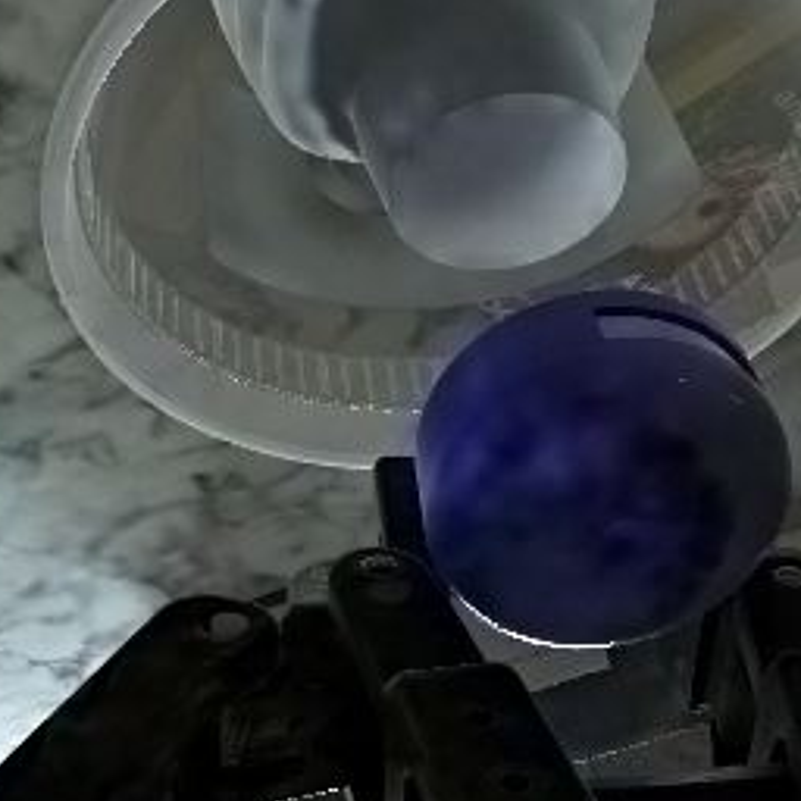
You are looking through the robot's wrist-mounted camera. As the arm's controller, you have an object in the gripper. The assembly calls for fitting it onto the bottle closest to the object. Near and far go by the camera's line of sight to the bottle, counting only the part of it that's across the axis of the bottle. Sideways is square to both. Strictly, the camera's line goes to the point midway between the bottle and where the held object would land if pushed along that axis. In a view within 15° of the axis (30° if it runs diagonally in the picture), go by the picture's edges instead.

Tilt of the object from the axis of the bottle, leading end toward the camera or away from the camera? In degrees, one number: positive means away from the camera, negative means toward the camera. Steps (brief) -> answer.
If it were straight, the object would be seen about 59° from end-on
It's seen about 40° from end-on
Its tail end leans 59 - 40 = 19° toward the camera, so its leading end points away from the camera
Answer: 19
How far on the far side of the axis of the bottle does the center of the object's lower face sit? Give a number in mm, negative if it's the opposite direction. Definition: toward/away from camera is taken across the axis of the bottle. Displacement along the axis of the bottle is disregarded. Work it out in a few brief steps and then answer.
Leading end at [590, 441], bottle at [508, 188]
Gap along the axis ≈ 32.4 mm
Pushed straight on, it lands at [528, 232]
Its miss has a component of 48.2 px away from the camera
Scale that way ≈ 5.38 px/mm
Offset = 48.2 / 5.38 = 9.0 mm
Answer: 9.0
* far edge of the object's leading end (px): [624, 559]
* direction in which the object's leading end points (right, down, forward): [-0.01, -0.65, 0.76]
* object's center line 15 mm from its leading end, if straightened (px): [623, 558]
